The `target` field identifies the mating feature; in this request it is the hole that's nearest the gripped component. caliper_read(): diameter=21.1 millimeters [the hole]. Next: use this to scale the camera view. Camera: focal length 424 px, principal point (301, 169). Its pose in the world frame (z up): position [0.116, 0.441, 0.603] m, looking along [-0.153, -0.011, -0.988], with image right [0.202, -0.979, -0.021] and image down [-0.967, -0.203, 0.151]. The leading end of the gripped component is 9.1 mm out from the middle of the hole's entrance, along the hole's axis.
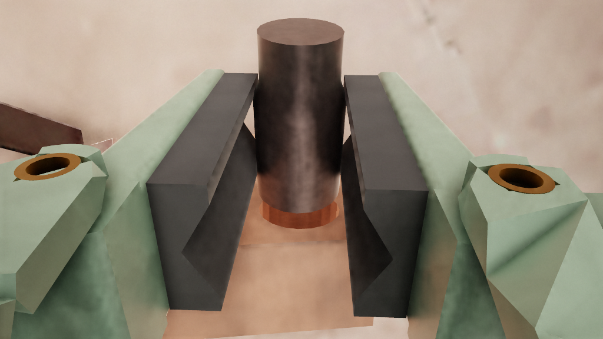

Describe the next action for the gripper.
Tilt the gripped component's back end 12° away from the camera, pivoting on its leading end. Shift the gripped component 5.7 mm away from the camera. Then slide it straight in.

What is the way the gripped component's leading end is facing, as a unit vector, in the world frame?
[-0.88, -0.16, -0.45]

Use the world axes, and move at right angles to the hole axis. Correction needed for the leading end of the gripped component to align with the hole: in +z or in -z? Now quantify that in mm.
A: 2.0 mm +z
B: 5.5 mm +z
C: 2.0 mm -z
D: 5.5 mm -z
D

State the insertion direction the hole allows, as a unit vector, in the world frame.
[-0.95, -0.17, -0.25]

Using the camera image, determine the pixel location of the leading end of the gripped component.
(298, 186)

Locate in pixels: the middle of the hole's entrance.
(299, 208)

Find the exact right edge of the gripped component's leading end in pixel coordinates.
(339, 187)

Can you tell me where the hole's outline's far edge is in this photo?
(299, 190)

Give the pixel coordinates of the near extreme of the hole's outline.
(298, 229)

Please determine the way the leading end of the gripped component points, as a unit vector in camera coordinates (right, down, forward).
[-0.02, 0.82, 0.58]

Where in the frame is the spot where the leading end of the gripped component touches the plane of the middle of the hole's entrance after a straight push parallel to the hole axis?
(297, 218)
